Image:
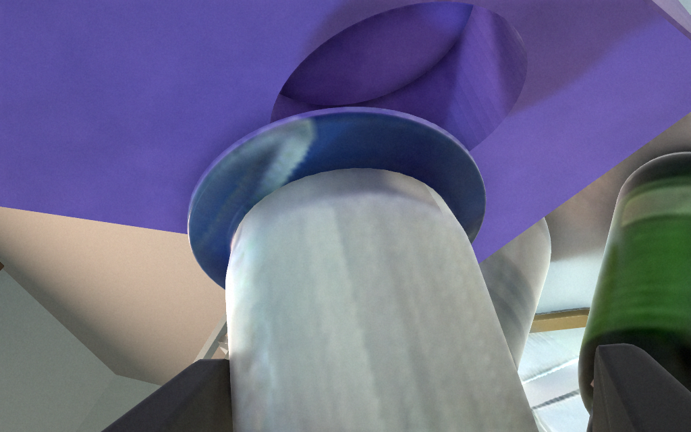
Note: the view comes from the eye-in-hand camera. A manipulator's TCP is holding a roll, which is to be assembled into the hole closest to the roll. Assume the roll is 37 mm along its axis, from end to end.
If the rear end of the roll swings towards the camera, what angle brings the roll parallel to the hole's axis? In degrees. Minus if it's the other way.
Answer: -10
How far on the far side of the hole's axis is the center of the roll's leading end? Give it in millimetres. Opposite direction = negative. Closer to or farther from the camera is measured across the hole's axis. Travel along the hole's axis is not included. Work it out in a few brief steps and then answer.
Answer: Leading end at (339, 220), hole at (402, 109)
Gap along the axis ≈ 12.6 mm
Pushed straight in, it lands at (307, 129)
Its miss has a component of 18.3 px closer to the camera
Scale that way ≈ 5.3 px/mm
Offset = 18.3 / 5.3 = 3.5 mm
=> -3.5
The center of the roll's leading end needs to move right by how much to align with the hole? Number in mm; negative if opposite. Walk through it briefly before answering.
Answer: Leading end at (339, 220), hole at (402, 109)
Gap along the axis ≈ 12.6 mm
Pushed straight in, it lands at (307, 129)
Its miss has a component of 95.0 px left
Scale that way ≈ 8.72 px/mm
Offset = 95.0 / 8.72 = 10.9 mm
=> 10.9
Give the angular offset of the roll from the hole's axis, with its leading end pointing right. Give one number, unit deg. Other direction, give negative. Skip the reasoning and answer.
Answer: 5
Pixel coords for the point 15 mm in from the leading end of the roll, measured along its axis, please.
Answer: (367, 345)
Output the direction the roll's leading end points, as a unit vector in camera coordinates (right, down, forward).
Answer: [-0.17, -0.75, 0.64]
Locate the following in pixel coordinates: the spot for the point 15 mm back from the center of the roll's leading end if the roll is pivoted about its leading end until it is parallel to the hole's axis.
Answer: (386, 352)
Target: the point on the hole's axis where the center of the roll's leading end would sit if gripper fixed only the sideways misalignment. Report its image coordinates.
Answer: (441, 196)
